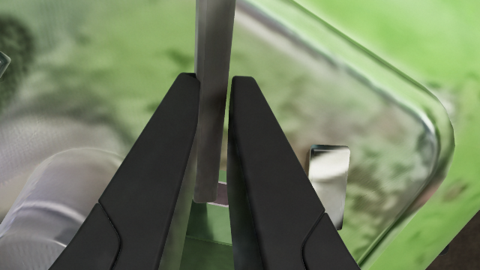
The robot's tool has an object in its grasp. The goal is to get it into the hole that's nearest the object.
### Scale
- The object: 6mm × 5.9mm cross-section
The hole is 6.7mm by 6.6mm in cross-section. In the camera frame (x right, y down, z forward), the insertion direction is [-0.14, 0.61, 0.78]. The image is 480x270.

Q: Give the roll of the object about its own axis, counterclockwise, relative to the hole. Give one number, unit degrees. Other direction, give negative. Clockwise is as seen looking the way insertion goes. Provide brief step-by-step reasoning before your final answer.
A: Across its leading end, its midline runs from x=192, y=195 to x=216, y=193
Matched to the hole, that would run from x=192, y=192 to x=215, y=196
So it's rolled about 15° counterclockwise
Final answer: 15
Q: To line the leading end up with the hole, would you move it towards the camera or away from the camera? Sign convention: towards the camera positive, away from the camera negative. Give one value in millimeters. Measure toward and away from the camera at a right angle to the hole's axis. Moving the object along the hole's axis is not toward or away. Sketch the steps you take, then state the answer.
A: Leading end at x=204, y=194, hole at x=220, y=193
Gap along the axis ≈ 8.4 mm
Pushed straight in, it lands at x=201, y=211
Its miss has a component of 20.7 px towards the camera
Scale that way ≈ 3.21 px/mm
Offset = 20.7 / 3.21 = 6.4 mm
Final answer: -6.4
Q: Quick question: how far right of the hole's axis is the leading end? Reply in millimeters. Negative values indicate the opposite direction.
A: -4.1
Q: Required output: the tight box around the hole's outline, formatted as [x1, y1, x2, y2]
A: [205, 181, 234, 206]
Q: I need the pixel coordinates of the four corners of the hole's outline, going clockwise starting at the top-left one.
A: x=210, y=181, x=234, y=185, x=230, y=206, x=205, y=201
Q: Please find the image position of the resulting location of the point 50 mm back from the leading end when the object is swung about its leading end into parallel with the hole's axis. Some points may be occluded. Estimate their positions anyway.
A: x=229, y=47
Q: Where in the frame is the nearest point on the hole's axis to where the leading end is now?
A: x=223, y=176
